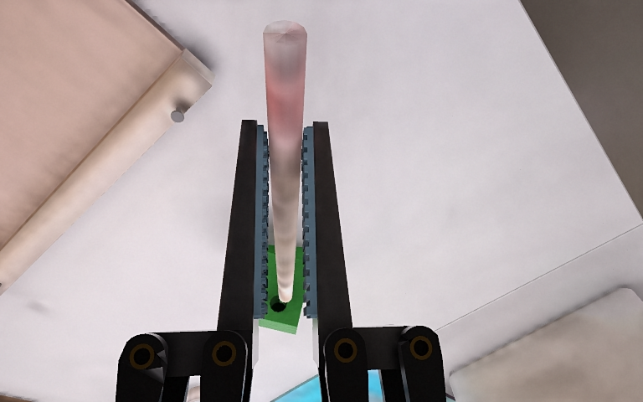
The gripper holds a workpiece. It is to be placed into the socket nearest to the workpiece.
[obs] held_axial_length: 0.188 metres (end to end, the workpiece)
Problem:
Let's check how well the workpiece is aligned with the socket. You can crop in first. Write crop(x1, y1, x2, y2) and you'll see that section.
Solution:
crop(250, 250, 350, 350)
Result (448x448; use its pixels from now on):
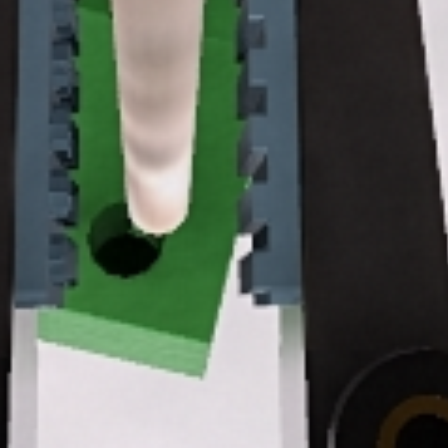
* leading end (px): [158, 205]
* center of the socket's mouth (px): [126, 238]
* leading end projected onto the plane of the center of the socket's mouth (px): [157, 217]
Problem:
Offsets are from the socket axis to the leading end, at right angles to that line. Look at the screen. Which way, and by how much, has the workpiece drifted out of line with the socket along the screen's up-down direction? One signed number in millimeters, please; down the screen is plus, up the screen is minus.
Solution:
-3.1 mm
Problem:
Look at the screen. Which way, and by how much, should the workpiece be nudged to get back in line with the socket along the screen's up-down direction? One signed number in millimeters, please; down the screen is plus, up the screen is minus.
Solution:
+3.1 mm
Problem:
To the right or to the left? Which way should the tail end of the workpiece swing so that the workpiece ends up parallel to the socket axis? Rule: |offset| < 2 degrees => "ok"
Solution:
ok
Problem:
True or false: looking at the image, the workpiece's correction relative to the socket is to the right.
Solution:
False
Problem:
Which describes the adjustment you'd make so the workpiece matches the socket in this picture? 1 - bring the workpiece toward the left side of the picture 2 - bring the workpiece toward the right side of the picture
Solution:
1
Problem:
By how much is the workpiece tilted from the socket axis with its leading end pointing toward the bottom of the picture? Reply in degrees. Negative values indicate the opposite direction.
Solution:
6
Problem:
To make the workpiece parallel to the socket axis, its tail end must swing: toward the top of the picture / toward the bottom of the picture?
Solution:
down
